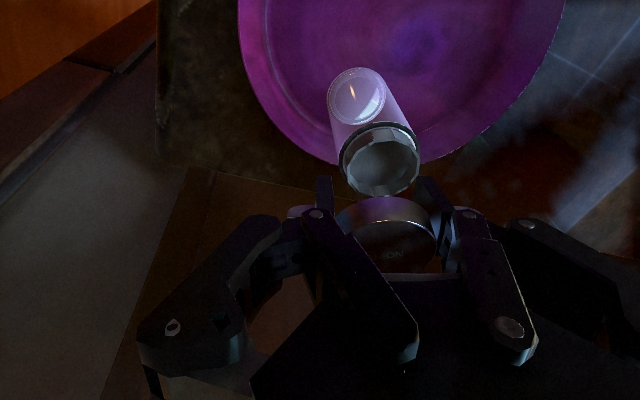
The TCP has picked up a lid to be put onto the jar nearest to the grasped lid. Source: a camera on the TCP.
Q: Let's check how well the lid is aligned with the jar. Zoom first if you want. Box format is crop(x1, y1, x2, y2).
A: crop(300, 110, 510, 320)
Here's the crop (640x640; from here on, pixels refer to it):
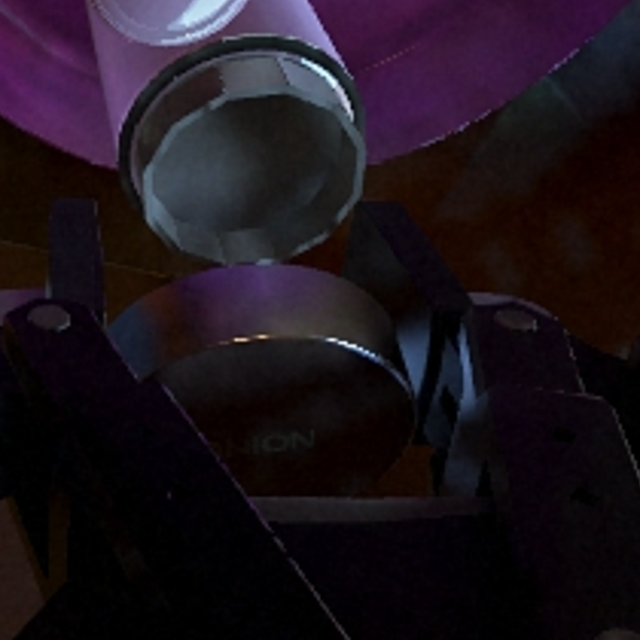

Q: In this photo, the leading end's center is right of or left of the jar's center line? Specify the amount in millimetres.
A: left, 10.6 mm

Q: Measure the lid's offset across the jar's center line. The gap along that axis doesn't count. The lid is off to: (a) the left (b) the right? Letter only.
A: a

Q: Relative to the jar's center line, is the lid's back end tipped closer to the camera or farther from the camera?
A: farther

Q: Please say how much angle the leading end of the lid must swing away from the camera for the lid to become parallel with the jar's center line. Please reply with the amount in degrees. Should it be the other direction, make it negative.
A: 4

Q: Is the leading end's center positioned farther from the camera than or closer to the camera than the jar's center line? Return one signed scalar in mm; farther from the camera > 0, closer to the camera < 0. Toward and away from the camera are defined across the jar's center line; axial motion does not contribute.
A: 2.9

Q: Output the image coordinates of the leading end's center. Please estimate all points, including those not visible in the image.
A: [240, 370]

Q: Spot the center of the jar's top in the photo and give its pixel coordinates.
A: [254, 184]

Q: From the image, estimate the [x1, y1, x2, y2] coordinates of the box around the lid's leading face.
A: [89, 262, 395, 457]

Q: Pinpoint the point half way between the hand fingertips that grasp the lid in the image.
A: [212, 254]

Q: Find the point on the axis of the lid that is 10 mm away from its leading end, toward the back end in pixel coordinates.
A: [251, 427]

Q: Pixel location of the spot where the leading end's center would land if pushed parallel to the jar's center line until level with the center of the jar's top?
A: [198, 216]

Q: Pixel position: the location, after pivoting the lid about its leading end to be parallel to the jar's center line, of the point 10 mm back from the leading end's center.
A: [255, 423]

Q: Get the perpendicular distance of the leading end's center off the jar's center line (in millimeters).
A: 11.0 mm
